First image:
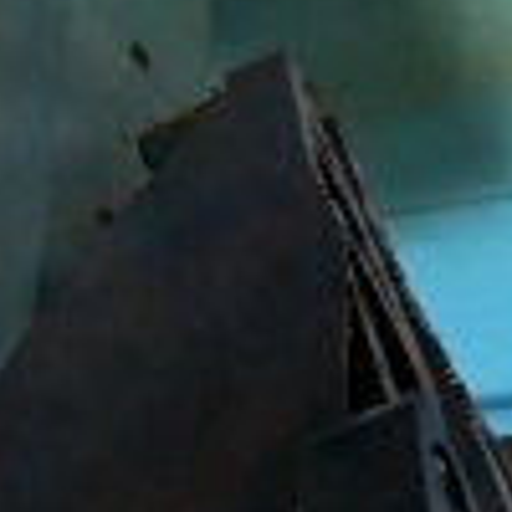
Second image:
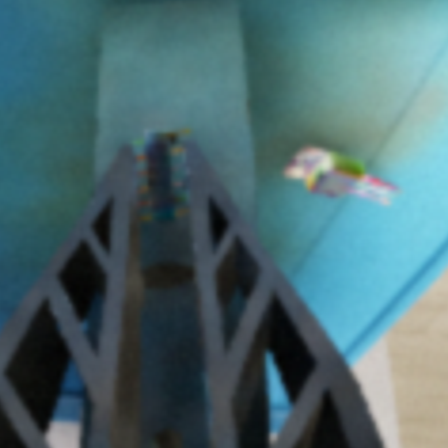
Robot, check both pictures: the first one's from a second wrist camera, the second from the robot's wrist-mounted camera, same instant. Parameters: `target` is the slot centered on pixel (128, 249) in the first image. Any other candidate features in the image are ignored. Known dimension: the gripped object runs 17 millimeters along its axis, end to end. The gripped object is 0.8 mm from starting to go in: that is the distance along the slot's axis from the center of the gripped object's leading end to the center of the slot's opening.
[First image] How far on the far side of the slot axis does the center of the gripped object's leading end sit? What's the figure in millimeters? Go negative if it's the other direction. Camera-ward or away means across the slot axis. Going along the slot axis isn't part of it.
7.3
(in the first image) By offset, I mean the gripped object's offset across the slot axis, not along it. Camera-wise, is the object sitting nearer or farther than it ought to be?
farther
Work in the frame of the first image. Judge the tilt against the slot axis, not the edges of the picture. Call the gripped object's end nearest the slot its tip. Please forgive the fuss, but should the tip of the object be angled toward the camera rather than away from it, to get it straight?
No
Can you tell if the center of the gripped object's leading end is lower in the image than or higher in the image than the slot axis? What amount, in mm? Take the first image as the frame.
Higher, 5.6 mm
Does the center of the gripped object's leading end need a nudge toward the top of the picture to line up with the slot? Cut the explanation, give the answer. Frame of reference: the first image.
No
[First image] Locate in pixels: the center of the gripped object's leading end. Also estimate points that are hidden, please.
[140, 167]
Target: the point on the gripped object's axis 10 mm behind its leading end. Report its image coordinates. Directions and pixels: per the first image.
[241, 117]
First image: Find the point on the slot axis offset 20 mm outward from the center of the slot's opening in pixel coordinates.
[340, 155]
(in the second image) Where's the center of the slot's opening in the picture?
[168, 275]
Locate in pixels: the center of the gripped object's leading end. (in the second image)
[167, 218]
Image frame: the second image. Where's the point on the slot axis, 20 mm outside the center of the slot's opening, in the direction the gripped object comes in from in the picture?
[150, 194]
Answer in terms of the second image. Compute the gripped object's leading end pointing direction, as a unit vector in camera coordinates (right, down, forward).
[0.11, 0.65, 0.75]
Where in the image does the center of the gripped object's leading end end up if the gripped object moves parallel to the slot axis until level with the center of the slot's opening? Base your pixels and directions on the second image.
[168, 221]
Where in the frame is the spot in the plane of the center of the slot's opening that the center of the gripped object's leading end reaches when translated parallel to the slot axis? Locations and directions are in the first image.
[133, 170]
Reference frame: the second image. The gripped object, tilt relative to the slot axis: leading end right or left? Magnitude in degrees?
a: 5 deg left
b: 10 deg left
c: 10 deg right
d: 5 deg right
a
